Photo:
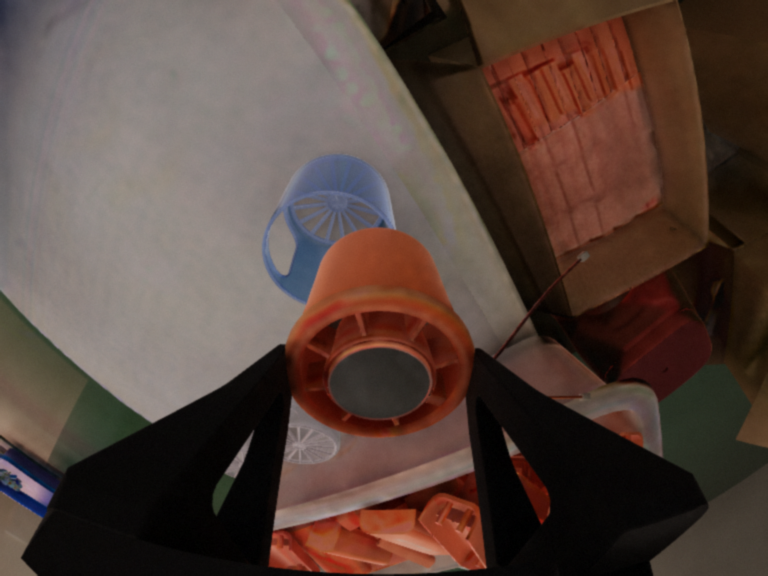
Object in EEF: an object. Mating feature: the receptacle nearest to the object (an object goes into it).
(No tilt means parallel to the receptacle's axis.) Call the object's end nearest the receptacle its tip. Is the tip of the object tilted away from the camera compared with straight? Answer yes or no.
yes

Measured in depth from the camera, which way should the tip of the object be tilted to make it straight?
Toward the camera

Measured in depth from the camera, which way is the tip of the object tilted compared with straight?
Away from the camera

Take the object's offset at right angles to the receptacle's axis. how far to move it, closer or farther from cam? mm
closer, 9.8 mm

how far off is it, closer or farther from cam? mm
farther, 9.8 mm

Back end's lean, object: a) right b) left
b

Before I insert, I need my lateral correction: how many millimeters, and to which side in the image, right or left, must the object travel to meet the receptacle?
19.7 mm, left
